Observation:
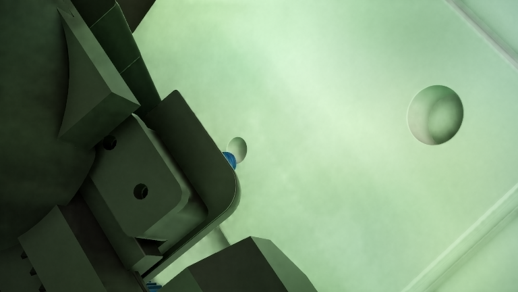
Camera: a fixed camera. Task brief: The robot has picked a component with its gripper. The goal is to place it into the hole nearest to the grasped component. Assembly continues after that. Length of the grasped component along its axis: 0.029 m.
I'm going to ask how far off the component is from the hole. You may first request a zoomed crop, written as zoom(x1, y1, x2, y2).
zoom(190, 130, 290, 230)
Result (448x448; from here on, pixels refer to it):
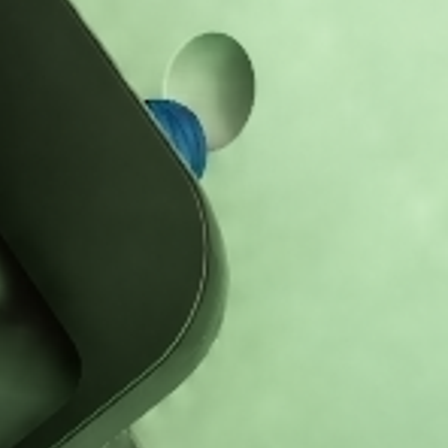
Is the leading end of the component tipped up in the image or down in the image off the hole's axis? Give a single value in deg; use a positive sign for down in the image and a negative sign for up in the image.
-7
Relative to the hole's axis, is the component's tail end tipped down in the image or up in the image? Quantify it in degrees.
down, 7 degrees
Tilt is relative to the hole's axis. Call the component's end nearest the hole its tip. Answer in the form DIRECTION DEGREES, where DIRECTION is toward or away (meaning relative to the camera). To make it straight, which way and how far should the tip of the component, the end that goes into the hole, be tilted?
toward 7
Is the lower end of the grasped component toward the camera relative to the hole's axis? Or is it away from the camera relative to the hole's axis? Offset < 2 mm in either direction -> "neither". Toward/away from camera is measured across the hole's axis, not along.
neither
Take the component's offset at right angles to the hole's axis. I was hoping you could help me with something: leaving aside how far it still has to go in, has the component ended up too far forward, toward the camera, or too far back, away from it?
back
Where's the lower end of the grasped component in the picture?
(164, 152)
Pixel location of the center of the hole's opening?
(207, 91)
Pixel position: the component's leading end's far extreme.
(120, 146)
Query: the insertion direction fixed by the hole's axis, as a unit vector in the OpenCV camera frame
[0.63, 0.11, 0.77]
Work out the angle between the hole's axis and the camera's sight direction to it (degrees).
41 degrees
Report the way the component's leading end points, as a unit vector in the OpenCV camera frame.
[0.54, -0.03, 0.84]
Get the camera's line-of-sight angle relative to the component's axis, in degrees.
36 degrees
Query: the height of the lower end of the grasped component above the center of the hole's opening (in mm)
3 mm
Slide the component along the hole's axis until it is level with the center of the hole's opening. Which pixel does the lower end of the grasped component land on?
(186, 155)
